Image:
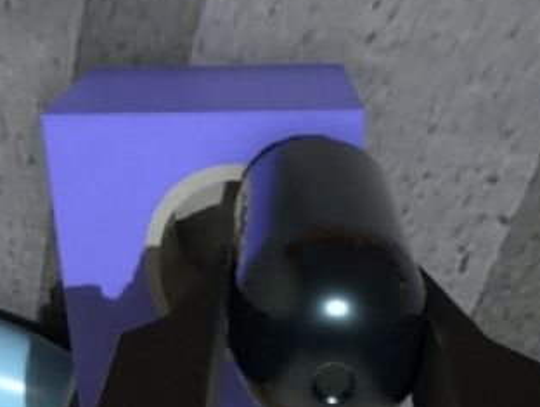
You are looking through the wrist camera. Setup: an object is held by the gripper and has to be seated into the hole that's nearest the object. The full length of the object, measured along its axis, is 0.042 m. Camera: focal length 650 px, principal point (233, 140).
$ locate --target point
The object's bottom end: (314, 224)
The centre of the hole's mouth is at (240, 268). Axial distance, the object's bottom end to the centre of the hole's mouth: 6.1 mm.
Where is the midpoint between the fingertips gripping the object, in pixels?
(314, 259)
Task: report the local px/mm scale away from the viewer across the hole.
4.1
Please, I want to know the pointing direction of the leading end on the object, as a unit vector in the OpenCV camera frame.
[0.05, -0.41, 0.91]
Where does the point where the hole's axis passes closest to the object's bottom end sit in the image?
(239, 284)
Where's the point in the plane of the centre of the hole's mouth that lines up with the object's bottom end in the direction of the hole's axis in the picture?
(312, 210)
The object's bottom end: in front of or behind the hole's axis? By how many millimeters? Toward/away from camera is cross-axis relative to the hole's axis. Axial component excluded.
in front, 13.3 mm
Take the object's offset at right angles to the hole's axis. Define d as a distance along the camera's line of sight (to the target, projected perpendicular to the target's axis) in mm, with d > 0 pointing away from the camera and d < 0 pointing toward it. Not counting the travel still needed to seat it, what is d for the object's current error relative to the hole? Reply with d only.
-13.3
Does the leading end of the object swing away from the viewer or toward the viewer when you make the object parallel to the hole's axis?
away
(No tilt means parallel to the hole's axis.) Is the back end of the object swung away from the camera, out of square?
Yes
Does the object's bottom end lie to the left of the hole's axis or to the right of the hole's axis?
right
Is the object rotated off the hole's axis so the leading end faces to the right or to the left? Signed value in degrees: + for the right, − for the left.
0
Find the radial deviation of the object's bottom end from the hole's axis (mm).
20.3 mm
